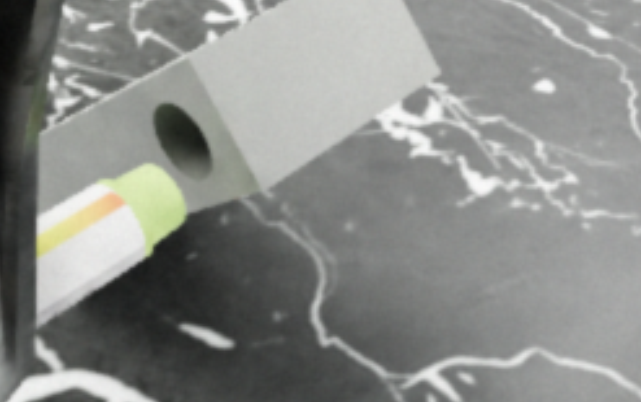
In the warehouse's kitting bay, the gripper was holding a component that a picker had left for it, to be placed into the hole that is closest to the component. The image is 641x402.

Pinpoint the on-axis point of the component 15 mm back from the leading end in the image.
[65, 254]

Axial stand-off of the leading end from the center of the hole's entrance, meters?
0.0095 m

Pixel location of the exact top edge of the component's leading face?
[145, 163]

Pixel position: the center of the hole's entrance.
[182, 142]

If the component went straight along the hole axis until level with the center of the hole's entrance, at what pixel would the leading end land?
[220, 158]

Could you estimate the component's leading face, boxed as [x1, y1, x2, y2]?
[140, 162, 188, 224]

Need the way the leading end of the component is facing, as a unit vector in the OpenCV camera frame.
[0.66, -0.43, 0.62]

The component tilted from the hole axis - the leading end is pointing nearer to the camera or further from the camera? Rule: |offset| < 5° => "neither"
neither

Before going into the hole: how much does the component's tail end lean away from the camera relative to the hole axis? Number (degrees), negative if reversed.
0

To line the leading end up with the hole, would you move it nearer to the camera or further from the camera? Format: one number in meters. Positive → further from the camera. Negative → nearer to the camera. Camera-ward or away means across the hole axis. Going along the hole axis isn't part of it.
0.0063

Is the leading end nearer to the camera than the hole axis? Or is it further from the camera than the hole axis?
Nearer

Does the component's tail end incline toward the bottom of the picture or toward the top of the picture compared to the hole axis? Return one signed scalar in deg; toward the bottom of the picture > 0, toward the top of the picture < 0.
0

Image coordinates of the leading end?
[164, 193]

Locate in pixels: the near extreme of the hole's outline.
[201, 130]
